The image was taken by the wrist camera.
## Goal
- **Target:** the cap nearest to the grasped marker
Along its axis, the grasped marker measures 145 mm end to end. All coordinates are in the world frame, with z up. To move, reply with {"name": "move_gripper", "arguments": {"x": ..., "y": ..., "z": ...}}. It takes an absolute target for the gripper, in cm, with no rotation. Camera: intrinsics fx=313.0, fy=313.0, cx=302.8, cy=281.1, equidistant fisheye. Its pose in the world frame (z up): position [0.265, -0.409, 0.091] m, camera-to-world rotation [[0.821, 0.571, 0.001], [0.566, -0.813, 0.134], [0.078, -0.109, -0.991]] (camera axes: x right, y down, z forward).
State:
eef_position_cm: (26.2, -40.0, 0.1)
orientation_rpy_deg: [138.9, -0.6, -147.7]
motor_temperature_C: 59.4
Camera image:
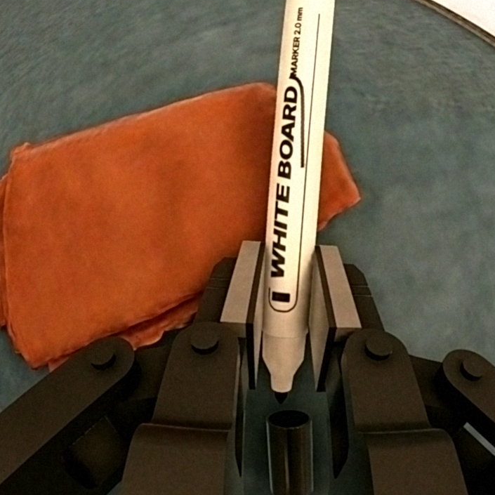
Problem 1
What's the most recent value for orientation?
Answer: [138.9, -0.6, -147.7]

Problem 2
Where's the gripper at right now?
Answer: (26.2, -40.0, 0.1)

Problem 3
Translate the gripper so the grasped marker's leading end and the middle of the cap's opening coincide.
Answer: {"name": "move_gripper", "arguments": {"x": 26.7, "y": -40.3, "z": 0.3}}
